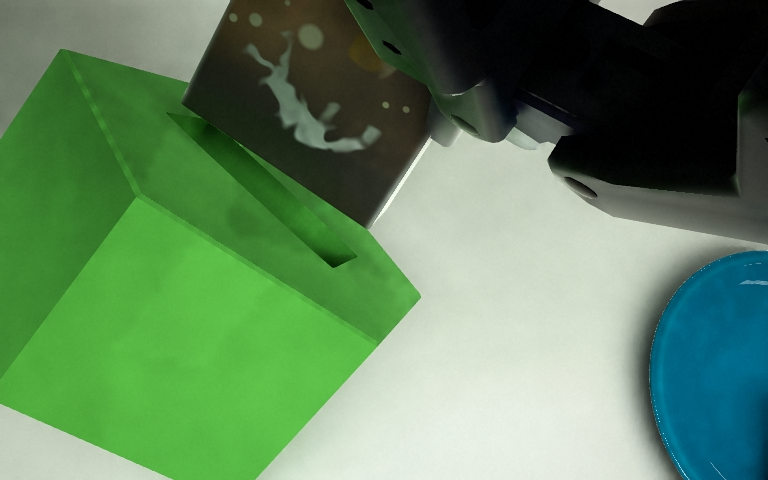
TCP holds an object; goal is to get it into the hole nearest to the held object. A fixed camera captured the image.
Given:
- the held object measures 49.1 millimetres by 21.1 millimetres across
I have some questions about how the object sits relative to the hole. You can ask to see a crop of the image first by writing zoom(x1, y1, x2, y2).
zoom(80, 0, 490, 410)
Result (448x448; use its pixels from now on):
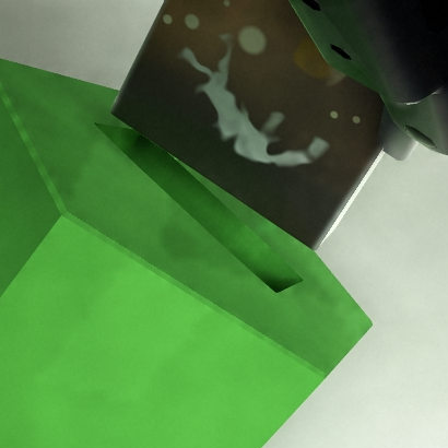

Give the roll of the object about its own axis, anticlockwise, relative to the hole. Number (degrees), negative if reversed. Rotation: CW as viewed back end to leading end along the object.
7

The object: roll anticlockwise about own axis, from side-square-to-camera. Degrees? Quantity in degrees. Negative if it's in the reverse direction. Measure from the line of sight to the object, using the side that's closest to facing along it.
-12

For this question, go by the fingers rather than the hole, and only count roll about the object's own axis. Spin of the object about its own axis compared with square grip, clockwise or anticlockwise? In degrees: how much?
anticlockwise, 1°

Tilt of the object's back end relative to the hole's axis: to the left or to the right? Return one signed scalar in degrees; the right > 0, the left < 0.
-8

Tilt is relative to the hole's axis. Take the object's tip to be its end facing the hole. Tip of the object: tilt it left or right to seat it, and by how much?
Left by 8°

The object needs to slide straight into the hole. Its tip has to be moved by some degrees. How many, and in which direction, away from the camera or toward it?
4 degrees, toward the camera.

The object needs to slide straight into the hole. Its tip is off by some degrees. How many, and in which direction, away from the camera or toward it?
4 degrees, away from the camera.
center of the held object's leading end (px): (227, 175)
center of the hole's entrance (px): (204, 205)
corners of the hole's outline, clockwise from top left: (90, 121), (145, 131), (305, 279), (274, 294)
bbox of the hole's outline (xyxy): [90, 121, 305, 294]
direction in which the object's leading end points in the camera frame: [-0.53, 0.79, 0.31]
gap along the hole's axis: 0.82 cm
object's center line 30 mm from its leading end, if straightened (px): (319, 61)
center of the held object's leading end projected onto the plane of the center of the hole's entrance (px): (203, 205)
